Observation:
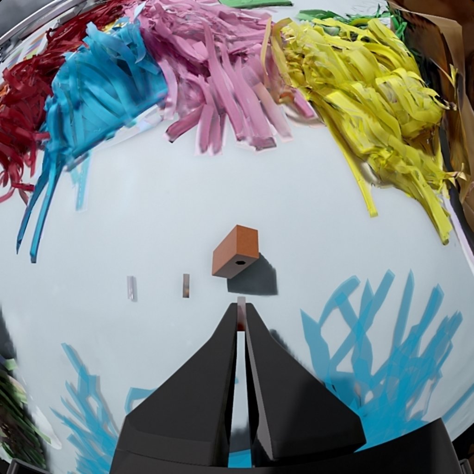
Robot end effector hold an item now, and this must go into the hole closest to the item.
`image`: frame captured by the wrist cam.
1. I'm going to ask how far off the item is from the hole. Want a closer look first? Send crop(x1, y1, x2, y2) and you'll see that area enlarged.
crop(170, 250, 300, 380)
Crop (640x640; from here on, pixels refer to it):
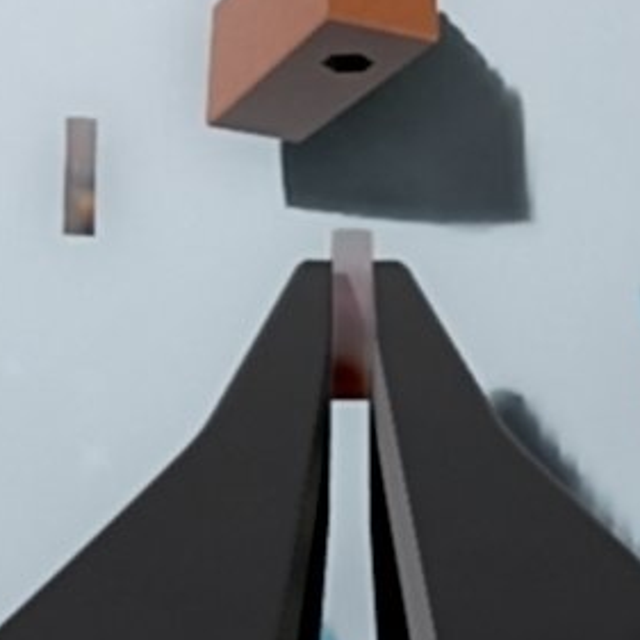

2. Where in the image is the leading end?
[351, 231]

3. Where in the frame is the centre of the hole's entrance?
[347, 63]

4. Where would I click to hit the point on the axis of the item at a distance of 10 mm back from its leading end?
[351, 331]

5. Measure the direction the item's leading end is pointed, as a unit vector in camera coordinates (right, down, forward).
[0.01, -0.92, 0.40]

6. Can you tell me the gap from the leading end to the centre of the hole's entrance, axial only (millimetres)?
17.3

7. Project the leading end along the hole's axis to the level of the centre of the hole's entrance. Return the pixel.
[352, 72]

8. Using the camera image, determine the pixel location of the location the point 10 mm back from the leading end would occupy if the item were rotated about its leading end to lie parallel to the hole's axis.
[351, 330]

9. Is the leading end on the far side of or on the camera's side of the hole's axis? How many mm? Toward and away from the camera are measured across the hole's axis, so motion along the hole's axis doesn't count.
2.3 mm to the far side

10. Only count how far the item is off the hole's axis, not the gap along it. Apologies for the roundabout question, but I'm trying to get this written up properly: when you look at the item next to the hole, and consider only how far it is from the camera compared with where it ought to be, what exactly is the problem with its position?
It's too far from the camera

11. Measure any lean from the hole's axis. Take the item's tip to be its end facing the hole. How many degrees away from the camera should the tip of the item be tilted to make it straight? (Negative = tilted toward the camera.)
6°

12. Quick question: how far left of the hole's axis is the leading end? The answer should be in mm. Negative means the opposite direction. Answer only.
-0.5

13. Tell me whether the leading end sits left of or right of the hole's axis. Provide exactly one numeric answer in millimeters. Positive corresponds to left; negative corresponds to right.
-0.5

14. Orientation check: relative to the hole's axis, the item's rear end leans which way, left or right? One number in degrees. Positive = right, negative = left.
0

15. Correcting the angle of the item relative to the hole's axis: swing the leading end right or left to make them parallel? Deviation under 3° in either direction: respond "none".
none
